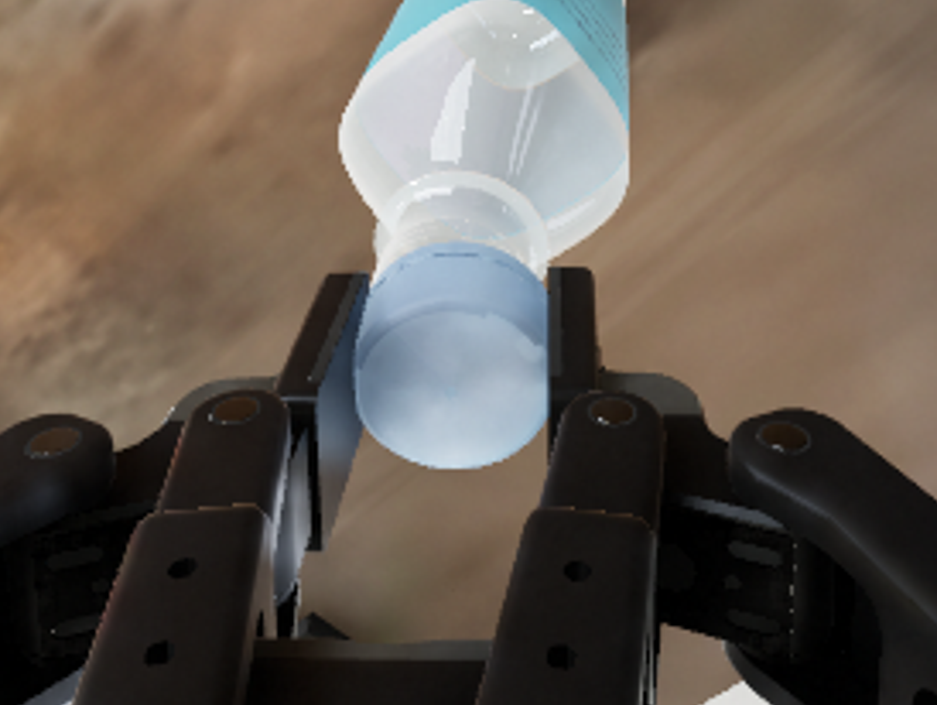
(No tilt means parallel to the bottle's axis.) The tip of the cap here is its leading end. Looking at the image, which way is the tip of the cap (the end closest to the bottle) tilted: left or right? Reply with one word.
left

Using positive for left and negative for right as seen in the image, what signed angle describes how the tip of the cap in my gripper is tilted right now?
4°

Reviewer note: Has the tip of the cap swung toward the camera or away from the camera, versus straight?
The tip has swung 5° away from the camera.

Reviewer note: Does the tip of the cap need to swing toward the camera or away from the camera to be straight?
The tip needs to swing 5° toward the camera.

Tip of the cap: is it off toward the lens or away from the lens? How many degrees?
Away from the lens, 5°

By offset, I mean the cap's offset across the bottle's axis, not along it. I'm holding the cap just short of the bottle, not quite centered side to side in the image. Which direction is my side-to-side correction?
Leftward.

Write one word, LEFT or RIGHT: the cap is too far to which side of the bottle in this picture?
RIGHT

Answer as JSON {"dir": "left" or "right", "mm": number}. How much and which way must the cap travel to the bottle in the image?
{"dir": "left", "mm": 2.5}

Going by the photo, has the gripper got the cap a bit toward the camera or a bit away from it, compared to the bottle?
A bit toward the camera, 3.5 mm.

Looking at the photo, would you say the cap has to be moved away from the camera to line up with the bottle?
Yes

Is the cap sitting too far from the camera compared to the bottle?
No
